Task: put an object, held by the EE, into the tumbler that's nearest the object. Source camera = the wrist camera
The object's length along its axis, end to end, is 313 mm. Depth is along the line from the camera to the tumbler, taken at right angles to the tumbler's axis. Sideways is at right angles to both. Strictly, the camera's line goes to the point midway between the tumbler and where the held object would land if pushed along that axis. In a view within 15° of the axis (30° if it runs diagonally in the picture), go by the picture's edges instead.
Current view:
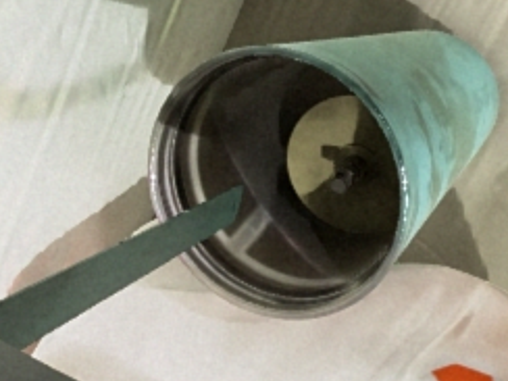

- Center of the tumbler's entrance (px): (267, 184)
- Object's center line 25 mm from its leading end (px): (220, 210)
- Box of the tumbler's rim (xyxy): [152, 54, 400, 313]
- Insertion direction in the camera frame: [0.55, -0.13, 0.82]
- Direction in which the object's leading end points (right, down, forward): [0.39, 0.00, 0.92]
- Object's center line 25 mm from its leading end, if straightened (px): (205, 219)
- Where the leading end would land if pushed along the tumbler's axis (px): (246, 196)

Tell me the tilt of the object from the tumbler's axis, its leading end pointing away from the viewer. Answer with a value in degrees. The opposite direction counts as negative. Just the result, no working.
13

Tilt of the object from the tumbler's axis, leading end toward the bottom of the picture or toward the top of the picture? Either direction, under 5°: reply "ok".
ok

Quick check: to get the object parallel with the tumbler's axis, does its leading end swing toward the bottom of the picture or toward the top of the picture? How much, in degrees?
0°

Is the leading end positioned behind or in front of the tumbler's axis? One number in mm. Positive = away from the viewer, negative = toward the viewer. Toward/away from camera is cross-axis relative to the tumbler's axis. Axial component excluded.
9.3
